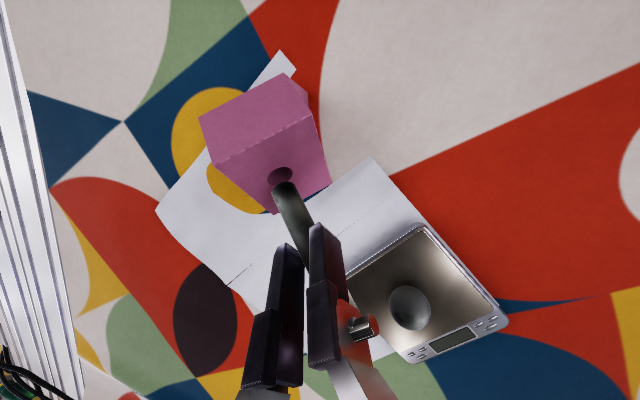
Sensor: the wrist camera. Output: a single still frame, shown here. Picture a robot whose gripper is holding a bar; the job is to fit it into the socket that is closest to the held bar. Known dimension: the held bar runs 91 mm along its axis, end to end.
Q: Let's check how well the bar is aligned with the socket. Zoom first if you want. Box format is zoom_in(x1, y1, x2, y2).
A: zoom_in(220, 160, 340, 280)
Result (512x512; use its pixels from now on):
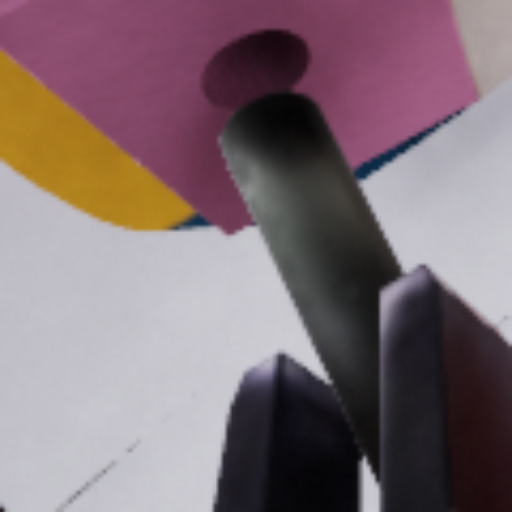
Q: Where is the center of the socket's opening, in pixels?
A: (256, 71)
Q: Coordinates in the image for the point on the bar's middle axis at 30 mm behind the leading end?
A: (348, 286)
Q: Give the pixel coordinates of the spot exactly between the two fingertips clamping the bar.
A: (375, 353)
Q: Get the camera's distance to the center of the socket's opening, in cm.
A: 12.9 cm
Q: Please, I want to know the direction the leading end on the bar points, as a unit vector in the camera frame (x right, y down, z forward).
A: [-0.46, -0.86, 0.24]
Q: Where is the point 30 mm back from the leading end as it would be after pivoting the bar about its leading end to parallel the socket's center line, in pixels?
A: (342, 276)
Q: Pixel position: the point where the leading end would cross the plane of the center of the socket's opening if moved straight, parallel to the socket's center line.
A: (250, 87)
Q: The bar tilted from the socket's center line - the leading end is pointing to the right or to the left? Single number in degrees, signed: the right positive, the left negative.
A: 0
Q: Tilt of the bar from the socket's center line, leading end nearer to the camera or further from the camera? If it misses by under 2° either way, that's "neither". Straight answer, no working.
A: nearer
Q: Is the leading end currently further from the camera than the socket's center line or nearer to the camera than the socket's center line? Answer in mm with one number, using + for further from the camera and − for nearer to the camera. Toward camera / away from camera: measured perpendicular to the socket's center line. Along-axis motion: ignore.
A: 2.9
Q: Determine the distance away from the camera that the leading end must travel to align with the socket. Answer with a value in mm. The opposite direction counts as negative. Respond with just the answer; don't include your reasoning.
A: -2.9
